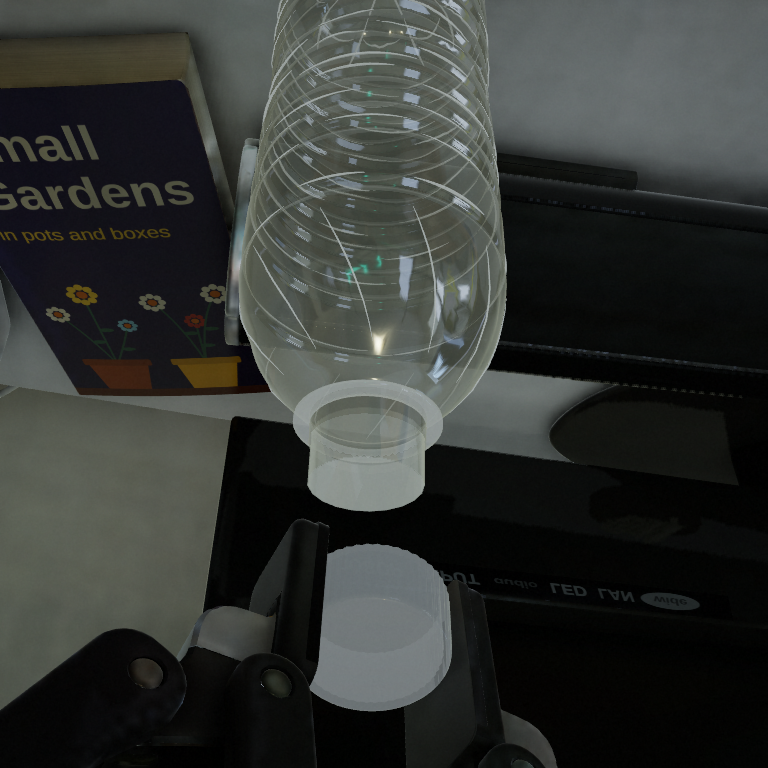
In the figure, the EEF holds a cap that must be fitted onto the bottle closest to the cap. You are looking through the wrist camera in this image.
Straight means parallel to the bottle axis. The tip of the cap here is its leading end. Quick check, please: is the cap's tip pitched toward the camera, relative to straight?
No
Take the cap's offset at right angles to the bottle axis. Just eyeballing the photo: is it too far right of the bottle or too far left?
It's too far right.
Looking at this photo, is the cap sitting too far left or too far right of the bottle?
It's sitting too far right.
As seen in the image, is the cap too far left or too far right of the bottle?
Too far right
